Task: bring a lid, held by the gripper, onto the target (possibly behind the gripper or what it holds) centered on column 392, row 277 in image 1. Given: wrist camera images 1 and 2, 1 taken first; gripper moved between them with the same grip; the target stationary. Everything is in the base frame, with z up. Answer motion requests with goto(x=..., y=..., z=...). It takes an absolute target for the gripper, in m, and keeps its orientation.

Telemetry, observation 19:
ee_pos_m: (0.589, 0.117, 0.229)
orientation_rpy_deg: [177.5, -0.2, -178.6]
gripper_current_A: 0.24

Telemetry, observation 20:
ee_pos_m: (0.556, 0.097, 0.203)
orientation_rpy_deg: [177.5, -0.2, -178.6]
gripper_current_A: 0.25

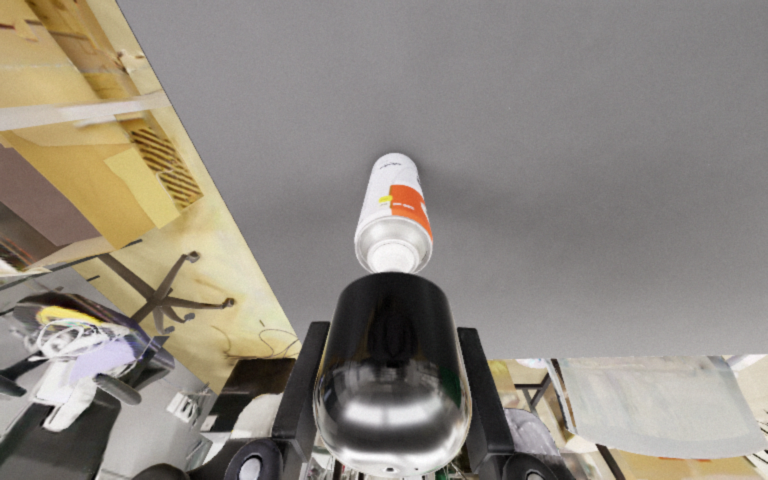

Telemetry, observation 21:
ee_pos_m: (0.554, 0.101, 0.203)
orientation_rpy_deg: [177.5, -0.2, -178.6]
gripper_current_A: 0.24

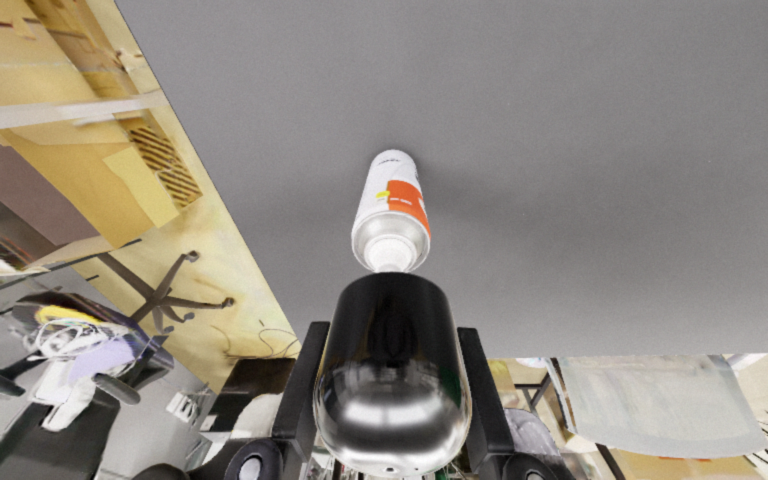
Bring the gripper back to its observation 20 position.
goto(x=0.556, y=0.097, z=0.203)

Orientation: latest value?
[177.5, -0.2, -178.6]

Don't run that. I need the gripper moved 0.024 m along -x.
goto(x=0.530, y=0.101, z=0.203)
